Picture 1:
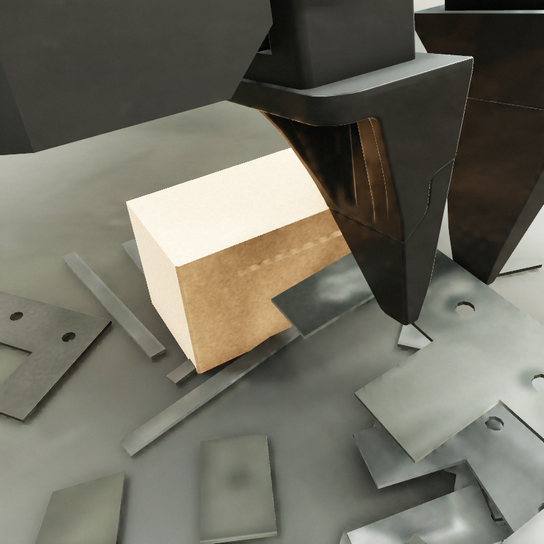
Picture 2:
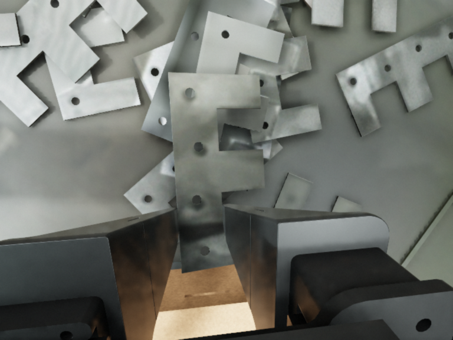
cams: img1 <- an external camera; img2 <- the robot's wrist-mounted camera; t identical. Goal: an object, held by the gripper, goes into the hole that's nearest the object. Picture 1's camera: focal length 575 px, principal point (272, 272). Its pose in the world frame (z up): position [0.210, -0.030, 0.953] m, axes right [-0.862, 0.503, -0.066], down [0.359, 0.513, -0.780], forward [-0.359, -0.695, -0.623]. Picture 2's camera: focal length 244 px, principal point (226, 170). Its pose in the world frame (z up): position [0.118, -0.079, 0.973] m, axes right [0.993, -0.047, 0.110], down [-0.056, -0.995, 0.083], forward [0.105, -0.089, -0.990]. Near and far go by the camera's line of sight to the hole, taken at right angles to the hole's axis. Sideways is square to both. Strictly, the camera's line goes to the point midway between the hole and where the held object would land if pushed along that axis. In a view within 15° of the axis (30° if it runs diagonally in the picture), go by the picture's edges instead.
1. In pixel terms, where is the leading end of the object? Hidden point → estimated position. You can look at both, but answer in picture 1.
(338, 261)
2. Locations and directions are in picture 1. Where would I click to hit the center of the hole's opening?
(303, 247)
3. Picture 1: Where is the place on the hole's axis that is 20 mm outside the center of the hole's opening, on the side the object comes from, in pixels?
(339, 278)
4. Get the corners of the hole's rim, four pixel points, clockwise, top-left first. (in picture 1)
(237, 271), (364, 220), (363, 225), (238, 277)
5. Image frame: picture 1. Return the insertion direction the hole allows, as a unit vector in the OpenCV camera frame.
[-0.50, -0.51, 0.70]
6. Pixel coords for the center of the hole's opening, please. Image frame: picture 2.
(228, 291)
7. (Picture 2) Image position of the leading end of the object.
(226, 265)
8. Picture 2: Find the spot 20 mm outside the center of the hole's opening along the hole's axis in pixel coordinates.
(226, 258)
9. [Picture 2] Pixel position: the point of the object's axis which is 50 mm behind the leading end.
(221, 173)
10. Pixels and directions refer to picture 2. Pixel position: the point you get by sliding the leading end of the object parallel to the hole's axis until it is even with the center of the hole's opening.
(228, 297)
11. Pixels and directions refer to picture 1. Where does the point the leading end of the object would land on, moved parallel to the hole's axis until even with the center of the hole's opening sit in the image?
(304, 232)
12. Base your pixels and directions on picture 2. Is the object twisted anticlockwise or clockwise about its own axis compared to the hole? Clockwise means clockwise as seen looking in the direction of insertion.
Anticlockwise
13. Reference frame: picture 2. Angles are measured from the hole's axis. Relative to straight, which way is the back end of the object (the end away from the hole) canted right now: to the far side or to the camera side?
Far side
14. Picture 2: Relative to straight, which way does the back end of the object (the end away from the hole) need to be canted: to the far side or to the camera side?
Camera side
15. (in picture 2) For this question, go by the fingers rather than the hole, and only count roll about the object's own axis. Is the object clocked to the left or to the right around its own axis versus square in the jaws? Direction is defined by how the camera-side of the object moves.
Right
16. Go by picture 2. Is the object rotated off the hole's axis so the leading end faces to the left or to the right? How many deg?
Right, 1 deg
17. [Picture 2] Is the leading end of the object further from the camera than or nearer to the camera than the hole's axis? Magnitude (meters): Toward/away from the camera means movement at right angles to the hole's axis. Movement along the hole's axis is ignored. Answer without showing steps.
Nearer, 0.006 m
